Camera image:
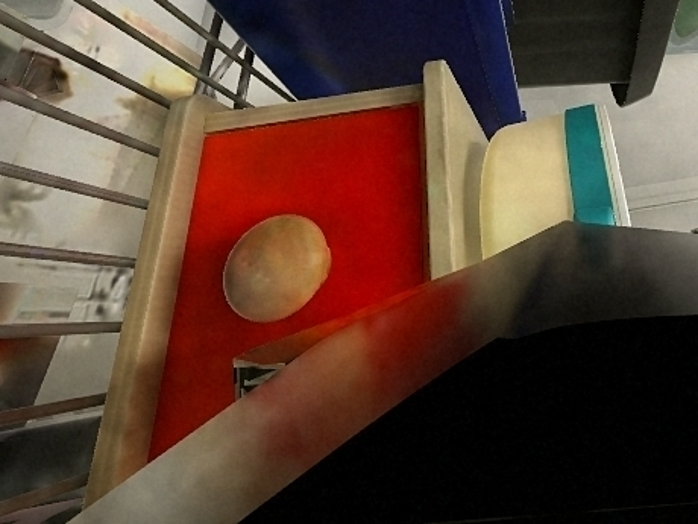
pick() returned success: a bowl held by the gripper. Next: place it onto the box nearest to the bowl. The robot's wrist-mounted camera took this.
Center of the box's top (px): (485, 249)
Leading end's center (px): (510, 242)
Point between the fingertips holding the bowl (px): (604, 264)
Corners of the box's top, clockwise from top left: (441, 51), (492, 147), (516, 388), (467, 519)
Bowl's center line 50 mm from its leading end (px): (606, 227)
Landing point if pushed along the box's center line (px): (485, 246)

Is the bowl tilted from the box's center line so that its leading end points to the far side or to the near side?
Far side

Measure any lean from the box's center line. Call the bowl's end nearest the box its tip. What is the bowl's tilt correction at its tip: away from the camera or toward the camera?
The tip needs 8° toward the camera.

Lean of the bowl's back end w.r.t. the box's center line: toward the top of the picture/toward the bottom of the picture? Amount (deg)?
0°

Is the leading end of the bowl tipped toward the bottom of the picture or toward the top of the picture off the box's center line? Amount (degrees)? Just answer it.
0°

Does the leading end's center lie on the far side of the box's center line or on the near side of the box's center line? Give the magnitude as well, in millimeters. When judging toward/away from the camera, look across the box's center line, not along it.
Hard to tell from this view: somewhere between 3 mm to the near side and 18 mm to the far side. I'd look again from closer, or from another side.
